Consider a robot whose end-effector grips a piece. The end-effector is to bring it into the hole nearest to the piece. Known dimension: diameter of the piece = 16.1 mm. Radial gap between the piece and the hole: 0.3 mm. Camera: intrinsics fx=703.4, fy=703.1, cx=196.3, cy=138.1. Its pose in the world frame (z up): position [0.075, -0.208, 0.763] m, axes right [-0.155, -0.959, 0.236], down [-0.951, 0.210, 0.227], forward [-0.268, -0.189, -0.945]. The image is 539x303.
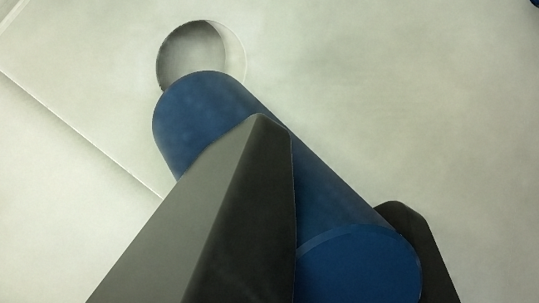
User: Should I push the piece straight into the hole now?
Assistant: Not yet. Swing the piece's back end 8.4° toward the top of the picture, pivoting on its leading end. Move the piece 5.3 mm to the right and 5.2 mm toward the top of the picture. Then slide it straight in.
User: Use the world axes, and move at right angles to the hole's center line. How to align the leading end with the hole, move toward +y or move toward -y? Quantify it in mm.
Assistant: 6.0 mm -y
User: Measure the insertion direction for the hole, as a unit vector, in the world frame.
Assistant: [0.00, 0.00, -1.00]
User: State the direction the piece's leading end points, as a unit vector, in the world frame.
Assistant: [0.15, 0.00, -0.99]
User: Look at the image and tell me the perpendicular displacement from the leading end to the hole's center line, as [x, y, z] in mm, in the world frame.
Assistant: [4.3, -6.0, 0.0]
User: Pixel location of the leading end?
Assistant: [202, 120]
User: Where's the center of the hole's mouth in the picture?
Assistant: [201, 66]
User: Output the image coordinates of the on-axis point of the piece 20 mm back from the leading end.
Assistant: [244, 173]
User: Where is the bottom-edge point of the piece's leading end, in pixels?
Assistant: [200, 168]
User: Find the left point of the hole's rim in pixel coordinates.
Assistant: [156, 68]
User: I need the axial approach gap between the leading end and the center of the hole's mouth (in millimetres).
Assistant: 21.7
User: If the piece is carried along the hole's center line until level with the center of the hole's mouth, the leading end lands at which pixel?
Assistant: [173, 96]
